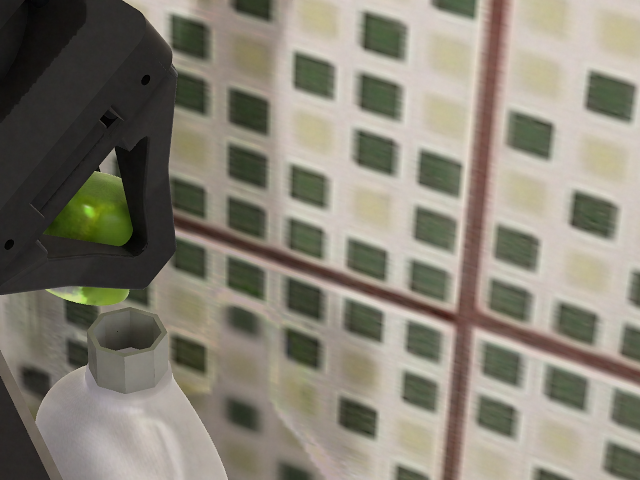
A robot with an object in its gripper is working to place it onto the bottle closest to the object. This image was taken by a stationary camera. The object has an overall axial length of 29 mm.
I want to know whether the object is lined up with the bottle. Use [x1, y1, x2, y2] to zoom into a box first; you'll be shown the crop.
[0, 130, 320, 450]
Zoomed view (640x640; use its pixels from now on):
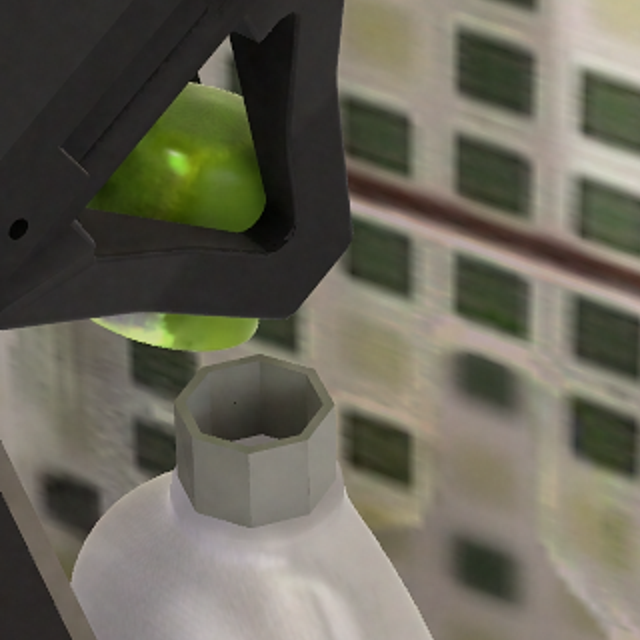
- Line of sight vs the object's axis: 67 degrees
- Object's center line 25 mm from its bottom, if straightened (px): x=148, y=147
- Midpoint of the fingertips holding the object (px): x=245, y=224
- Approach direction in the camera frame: [-0.03, 0.81, 0.59]
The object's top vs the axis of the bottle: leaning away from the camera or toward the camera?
Away
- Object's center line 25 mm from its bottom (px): x=208, y=131
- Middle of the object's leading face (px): x=156, y=305
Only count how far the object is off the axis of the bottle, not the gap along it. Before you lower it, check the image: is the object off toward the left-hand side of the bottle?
Yes
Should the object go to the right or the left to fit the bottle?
It should go to the right.
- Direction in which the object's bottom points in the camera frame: [-0.30, 0.89, 0.35]
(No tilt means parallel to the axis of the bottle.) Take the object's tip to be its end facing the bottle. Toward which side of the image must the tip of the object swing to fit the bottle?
Right
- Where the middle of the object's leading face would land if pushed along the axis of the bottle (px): x=161, y=425
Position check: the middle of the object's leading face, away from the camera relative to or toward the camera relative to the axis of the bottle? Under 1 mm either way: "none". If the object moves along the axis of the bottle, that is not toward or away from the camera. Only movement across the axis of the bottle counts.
Toward
